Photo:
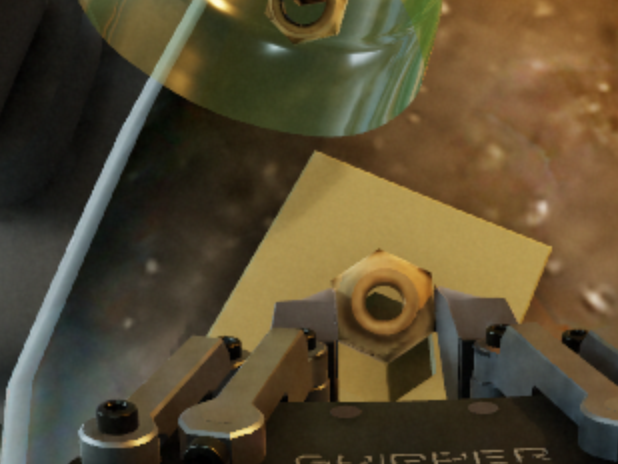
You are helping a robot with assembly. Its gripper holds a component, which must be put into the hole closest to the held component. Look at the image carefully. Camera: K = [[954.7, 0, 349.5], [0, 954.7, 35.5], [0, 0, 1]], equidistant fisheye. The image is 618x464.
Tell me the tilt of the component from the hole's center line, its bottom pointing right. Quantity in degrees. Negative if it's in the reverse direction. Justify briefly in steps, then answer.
Bottom at (381,310)
10 mm back along its center line: (383,305)
If it were straight, that would be at (383,295)
The difference has a component of 1.3 px right
At about 4.2 px/mm, that's 1.3 / 4.2 = 0.3 mm
Its tail end leans asin(0.3 / 10) = 2° that way, so its bottom points left
=> -2
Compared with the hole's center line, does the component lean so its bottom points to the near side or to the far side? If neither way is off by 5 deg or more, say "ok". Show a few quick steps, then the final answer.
Bottom at (381,310)
10 mm back along its center line: (383,305)
If it were straight, that would be at (383,295)
The difference has a component of 9.5 px to the near side
At about 3.87 px/mm, that's 9.5 / 3.87 = 2.5 mm
Its tail end leans asin(2.5 / 10) = 14° that way, so its bottom points to the far side
=> far side
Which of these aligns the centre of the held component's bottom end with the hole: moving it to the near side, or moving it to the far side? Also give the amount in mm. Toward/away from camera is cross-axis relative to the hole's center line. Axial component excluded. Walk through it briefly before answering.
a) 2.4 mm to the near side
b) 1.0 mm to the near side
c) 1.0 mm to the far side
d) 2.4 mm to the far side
Bottom at (381,310), hole at (380,348)
Gap along the axis ≈ 23.6 mm
Pushed straight in, it lands at (379,340)
Its miss has a component of 8.3 px to the far side
Scale that way ≈ 3.46 px/mm
Offset = 8.3 / 3.46 = 2.4 mm
=> a
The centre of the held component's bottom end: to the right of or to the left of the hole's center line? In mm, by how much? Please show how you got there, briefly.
Bottom at (381,310), hole at (380,348)
Gap along the axis ≈ 23.6 mm
Pushed straight in, it lands at (379,340)
Its miss has a component of 1.9 px left
Scale that way ≈ 3.71 px/mm
Offset = 1.9 / 3.71 = 0.5 mm
=> 0.5 mm left
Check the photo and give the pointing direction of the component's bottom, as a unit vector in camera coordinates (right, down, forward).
[-0.01, 0.39, 0.92]
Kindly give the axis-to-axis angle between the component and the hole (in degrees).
14
